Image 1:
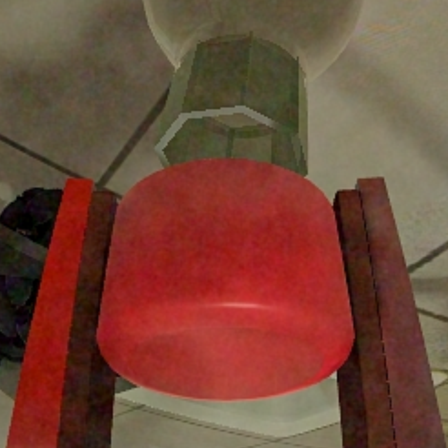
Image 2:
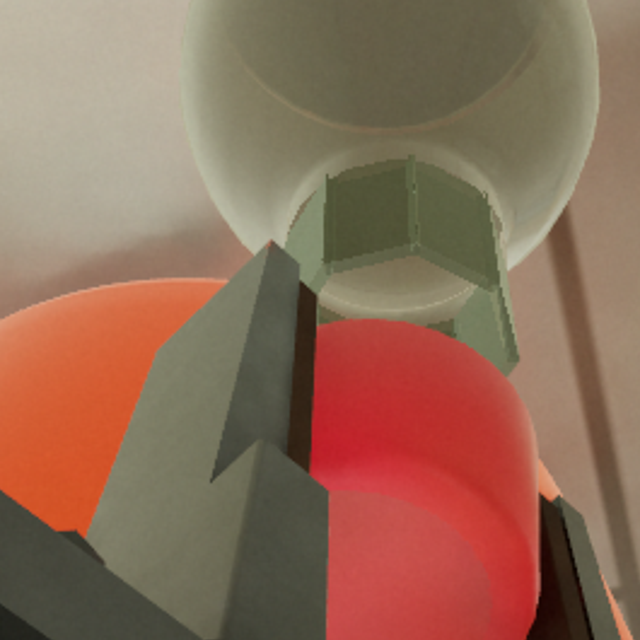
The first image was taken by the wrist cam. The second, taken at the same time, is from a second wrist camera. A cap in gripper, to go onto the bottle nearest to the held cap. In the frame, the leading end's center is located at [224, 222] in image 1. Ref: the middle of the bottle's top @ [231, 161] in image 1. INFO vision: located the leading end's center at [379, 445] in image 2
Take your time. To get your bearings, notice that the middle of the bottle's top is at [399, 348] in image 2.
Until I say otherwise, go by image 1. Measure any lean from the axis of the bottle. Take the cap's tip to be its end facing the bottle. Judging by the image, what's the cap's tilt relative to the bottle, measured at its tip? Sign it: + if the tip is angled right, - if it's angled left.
-5.7°

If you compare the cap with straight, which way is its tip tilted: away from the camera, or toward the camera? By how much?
Away from the camera, 2.3 degrees

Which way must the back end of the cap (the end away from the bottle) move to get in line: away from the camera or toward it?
Away from the camera

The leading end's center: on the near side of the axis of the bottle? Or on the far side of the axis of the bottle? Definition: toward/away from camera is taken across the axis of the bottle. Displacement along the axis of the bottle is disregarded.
Near side

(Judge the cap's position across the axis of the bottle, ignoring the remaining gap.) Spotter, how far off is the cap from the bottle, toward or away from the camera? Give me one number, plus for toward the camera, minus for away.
+3 mm

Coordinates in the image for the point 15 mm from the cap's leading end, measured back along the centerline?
[225, 312]

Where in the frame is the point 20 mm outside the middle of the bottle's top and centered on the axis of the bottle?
[218, 263]

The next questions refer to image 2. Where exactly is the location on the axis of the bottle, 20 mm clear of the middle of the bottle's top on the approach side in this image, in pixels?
[403, 466]

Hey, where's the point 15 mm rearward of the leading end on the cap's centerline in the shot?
[364, 541]

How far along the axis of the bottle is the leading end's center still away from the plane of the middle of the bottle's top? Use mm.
15 mm

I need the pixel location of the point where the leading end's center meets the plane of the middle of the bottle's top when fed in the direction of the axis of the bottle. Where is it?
[377, 361]

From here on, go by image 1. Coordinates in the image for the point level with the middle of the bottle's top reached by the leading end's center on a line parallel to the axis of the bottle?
[233, 150]

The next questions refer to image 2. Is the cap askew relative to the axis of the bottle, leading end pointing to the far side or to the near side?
Far side

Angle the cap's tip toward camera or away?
toward
